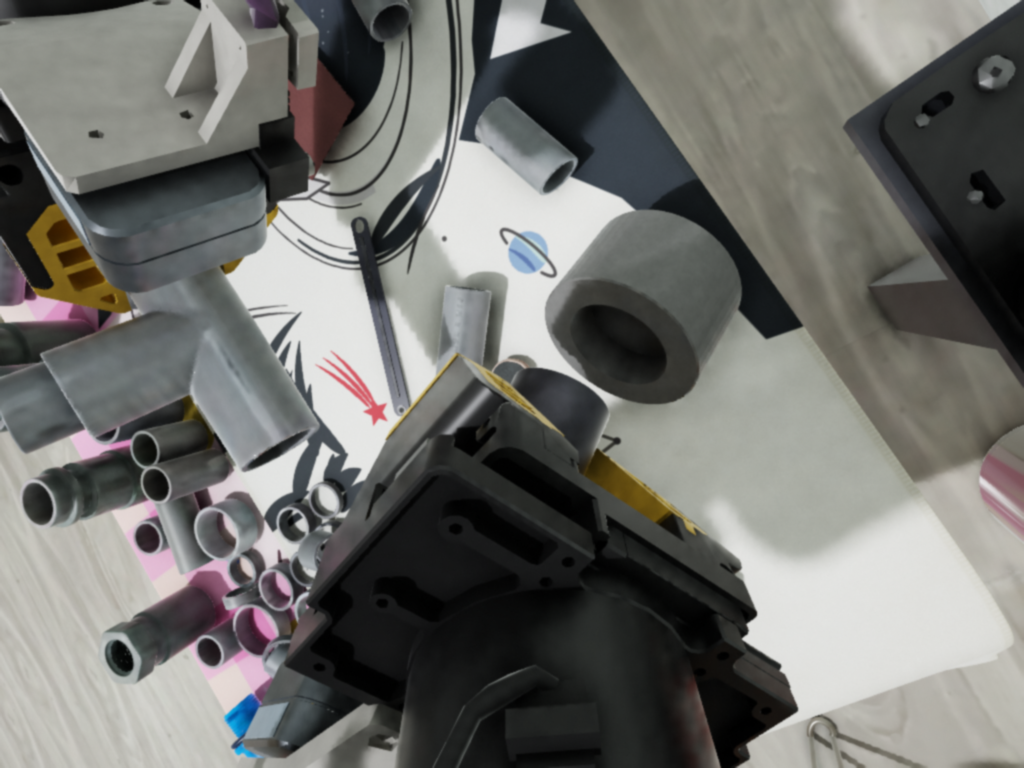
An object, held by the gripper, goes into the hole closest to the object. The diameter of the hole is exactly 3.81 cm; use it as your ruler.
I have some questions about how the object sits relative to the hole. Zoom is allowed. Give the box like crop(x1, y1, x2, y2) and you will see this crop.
crop(510, 220, 750, 460)
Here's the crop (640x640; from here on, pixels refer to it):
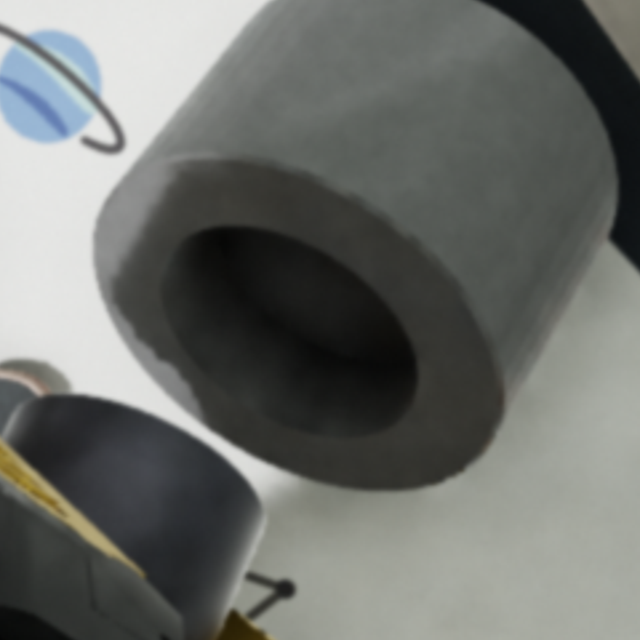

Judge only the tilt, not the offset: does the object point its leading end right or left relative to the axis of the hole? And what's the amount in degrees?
Left, 9 degrees

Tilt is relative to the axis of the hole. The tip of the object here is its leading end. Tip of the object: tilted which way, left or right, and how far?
9° to the left

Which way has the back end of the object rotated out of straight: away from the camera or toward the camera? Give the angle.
Away from the camera, 5°

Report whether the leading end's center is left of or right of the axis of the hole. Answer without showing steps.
Left

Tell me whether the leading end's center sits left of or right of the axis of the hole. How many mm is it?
Left, 6 mm

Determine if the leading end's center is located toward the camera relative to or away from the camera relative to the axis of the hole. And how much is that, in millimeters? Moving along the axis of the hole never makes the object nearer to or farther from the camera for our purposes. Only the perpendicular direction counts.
Toward, 1 mm

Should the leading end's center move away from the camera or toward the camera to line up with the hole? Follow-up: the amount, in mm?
Away, 1 mm
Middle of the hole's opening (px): (284, 336)
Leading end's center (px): (137, 472)
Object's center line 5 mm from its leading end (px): (121, 506)
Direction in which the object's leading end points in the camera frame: [0.42, -0.81, 0.40]
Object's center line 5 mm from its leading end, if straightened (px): (117, 501)
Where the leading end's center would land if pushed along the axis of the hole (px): (252, 308)
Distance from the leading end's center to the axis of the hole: 6 mm
